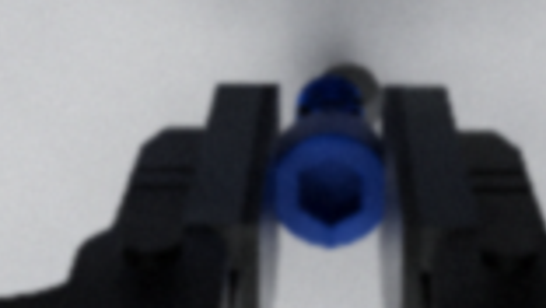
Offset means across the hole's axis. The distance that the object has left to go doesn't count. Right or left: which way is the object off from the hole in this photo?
It's off to the left.
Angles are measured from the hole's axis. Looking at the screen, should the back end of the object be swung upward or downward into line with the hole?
upward
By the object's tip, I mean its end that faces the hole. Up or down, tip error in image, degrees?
Up 7°
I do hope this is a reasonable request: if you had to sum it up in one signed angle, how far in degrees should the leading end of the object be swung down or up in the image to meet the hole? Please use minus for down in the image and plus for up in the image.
-7°
